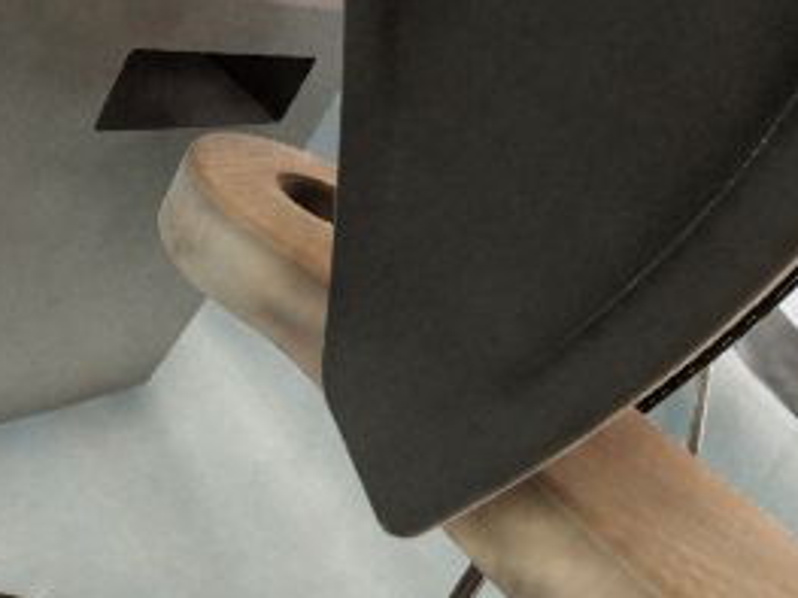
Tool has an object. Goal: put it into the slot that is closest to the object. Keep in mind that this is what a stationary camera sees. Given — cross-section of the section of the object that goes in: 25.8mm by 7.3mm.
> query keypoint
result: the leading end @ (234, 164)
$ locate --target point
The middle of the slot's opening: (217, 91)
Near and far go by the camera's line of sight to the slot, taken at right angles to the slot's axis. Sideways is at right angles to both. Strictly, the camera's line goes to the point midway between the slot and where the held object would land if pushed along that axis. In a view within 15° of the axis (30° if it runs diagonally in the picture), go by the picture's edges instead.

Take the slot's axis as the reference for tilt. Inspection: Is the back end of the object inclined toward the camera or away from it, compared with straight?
The back end is inclined 17° toward the camera.
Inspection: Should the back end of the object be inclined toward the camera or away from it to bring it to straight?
The back end should be inclined 17° away from the camera.
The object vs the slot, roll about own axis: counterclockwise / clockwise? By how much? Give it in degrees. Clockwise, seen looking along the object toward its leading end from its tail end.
Clockwise, 4 deg
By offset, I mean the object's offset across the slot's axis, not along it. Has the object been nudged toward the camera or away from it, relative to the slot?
Away from it
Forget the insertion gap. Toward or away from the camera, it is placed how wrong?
Too far away from the camera
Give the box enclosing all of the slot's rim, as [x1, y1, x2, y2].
[91, 48, 317, 131]
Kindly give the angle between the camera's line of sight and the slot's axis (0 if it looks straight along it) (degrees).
57 deg
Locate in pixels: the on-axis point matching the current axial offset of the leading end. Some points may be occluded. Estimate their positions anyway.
(252, 126)
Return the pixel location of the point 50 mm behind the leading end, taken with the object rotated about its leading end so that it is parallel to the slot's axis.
(603, 538)
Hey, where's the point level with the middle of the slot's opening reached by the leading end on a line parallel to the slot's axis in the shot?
(201, 129)
